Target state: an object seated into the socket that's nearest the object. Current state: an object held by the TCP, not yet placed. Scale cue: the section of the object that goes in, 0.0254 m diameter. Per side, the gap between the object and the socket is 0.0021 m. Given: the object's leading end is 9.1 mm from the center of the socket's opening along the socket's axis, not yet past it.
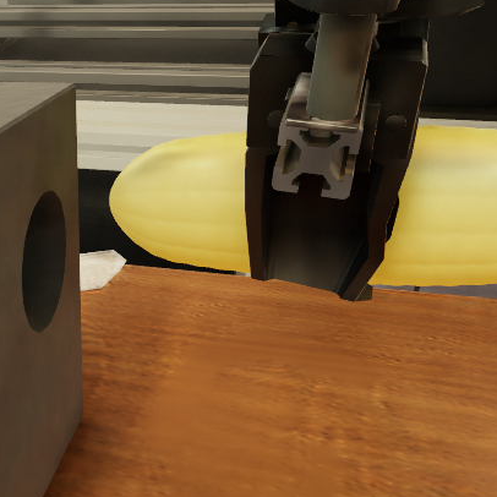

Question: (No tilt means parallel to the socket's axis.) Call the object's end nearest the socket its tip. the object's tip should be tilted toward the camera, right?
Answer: yes
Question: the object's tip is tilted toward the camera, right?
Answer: no
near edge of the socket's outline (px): (22, 263)
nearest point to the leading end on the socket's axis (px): (87, 264)
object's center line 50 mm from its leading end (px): (350, 204)
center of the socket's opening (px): (45, 261)
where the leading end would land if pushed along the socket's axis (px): (71, 196)
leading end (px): (110, 199)
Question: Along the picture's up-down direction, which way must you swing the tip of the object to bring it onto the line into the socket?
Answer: Upward
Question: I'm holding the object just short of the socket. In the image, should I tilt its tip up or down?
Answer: Up
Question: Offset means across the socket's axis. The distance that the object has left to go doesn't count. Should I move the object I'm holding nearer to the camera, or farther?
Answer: I should move it nearer.
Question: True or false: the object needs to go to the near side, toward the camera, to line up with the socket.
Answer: True
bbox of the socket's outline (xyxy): [21, 191, 65, 332]
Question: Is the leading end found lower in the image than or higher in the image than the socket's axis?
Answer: higher
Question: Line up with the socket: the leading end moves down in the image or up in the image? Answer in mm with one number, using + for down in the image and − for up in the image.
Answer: 14.3
